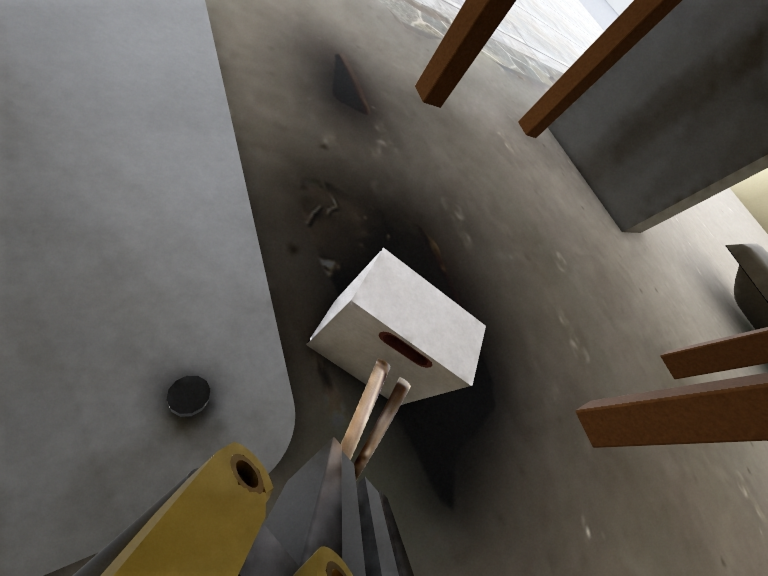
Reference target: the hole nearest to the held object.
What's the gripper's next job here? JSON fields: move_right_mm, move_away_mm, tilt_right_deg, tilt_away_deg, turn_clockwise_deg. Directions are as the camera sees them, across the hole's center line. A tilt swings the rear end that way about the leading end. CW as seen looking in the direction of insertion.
{"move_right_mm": 0.9, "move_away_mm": -1.9, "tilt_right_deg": 3, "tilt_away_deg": 9, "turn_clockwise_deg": 0}
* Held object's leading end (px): [394, 371]
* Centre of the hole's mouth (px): [405, 350]
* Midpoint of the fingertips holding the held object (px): [338, 494]
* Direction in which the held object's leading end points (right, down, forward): [0.39, -0.57, 0.72]
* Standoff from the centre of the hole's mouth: 12 mm
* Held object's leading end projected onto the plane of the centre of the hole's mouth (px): [403, 351]
